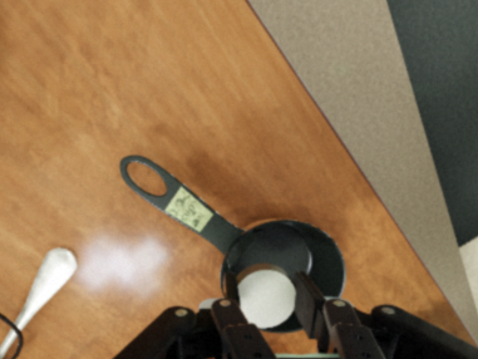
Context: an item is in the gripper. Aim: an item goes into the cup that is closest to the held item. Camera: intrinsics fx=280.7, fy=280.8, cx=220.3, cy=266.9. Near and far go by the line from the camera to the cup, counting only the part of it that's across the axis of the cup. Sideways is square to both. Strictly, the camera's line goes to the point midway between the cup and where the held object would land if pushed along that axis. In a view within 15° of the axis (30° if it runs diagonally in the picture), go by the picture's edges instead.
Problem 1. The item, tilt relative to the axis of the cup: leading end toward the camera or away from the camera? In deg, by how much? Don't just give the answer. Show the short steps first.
If it were straight, the item would be seen about 31° from end-on
It's seen about 24° from end-on
Its back end leans 31 - 24 = 7° toward the camera, so its leading end points away from the camera
Answer: Away, 7°
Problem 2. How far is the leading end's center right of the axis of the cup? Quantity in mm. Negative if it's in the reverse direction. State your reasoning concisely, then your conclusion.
Leading end at (262,293), cup at (284,281)
Gap along the axis ≈ 18.2 mm
Pushed straight in, it lands at (256,279)
Its miss has a component of 23.8 px left
Scale that way ≈ 1.5 px/mm
Offset = 23.8 / 1.5 = 15.9 mm
Answer: -15.9
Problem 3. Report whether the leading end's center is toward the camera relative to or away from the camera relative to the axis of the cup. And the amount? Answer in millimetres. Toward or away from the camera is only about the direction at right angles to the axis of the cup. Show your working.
Leading end at (262,293), cup at (284,281)
Gap along the axis ≈ 18.2 mm
Pushed straight in, it lands at (256,279)
Its miss has a component of 14.3 px toward the camera
Scale that way ≈ 1.3 px/mm
Offset = 14.3 / 1.3 = 11.0 mm
Answer: Toward, 11.0 mm
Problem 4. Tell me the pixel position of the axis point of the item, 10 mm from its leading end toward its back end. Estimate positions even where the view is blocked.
(264,299)
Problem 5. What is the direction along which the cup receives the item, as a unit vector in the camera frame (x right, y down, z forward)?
[-0.07, -0.40, 0.92]
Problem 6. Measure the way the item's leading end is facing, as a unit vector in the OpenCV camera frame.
[-0.02, -0.29, 0.96]
